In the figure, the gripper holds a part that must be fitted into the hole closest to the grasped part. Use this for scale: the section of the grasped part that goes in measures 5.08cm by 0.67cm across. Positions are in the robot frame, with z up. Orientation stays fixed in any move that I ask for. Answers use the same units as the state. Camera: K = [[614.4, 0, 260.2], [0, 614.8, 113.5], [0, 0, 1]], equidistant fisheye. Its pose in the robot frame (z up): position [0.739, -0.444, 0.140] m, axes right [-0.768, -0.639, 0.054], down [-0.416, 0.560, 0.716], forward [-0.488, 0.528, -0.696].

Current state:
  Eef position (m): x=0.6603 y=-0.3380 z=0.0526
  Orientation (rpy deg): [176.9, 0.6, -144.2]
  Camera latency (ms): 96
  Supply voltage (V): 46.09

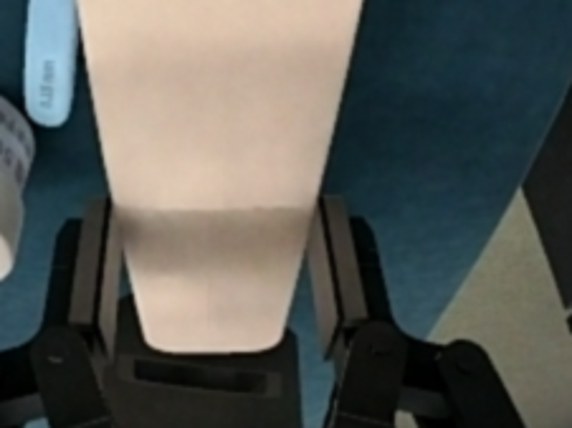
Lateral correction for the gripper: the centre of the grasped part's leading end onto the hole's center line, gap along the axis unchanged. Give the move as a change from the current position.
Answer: x=0.0025 y=0.0010 z=0.0111
